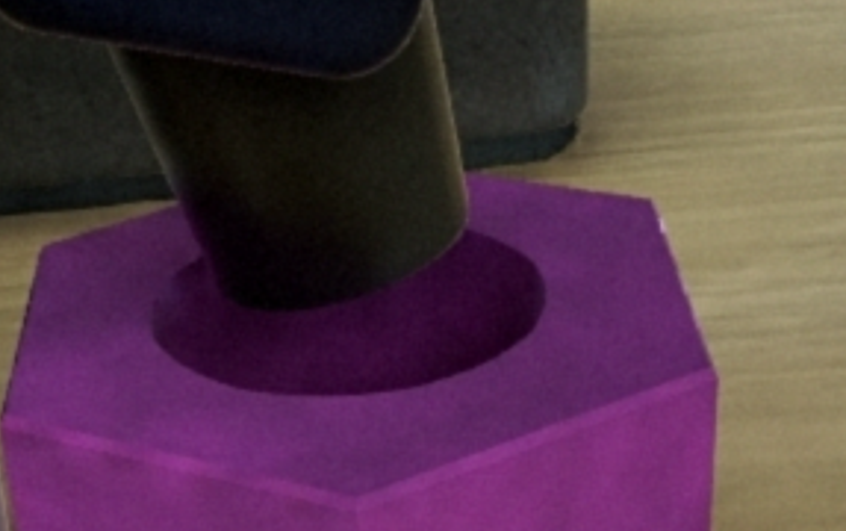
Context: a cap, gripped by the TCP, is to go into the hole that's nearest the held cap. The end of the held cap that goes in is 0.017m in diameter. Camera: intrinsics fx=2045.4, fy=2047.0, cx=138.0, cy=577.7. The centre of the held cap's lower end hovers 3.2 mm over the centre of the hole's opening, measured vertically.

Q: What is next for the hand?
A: Swing the cap's tail end 13° to the right, pivoting on its bottom. Then slide it straight in.
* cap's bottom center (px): (341, 246)
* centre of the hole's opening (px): (346, 300)
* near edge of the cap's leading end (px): (345, 305)
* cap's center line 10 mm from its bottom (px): (291, 86)
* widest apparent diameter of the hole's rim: 395 px
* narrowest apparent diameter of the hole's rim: 176 px
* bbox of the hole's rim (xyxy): [151, 218, 544, 396]
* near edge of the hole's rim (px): (351, 396)
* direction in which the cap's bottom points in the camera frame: [0.33, 0.80, 0.51]
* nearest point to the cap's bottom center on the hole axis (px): (343, 249)
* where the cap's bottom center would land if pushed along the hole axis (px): (344, 297)
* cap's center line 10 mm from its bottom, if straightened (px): (331, 78)
